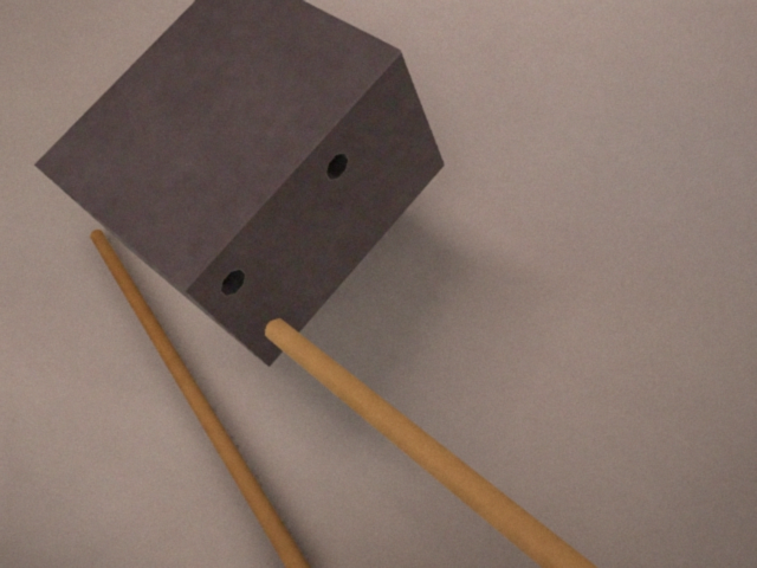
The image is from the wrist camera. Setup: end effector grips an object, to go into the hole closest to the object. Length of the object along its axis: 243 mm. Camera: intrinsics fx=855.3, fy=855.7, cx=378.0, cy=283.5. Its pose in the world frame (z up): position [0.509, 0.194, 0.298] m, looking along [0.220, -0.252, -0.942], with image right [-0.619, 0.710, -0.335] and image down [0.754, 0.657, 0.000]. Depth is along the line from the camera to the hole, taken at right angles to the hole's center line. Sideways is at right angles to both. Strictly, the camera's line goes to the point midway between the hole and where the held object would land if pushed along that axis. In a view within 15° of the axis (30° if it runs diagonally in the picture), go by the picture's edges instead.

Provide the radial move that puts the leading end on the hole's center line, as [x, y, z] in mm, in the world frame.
[-2.1, -0.3, -0.1]
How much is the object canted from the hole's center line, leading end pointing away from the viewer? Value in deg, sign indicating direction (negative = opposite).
-1
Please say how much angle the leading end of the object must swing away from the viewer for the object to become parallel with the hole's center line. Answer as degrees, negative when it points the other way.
1
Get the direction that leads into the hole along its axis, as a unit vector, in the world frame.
[0.17, -0.96, -0.22]
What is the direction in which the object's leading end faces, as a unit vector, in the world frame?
[0.16, -0.97, -0.20]
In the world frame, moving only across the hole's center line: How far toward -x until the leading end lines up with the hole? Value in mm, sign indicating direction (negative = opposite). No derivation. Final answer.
2.1
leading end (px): (270, 325)
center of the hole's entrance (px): (233, 282)
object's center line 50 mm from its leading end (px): (464, 482)
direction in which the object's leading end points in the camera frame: [-0.72, -0.51, 0.47]
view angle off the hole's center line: 53°
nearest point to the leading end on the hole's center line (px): (276, 316)
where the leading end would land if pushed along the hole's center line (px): (228, 291)
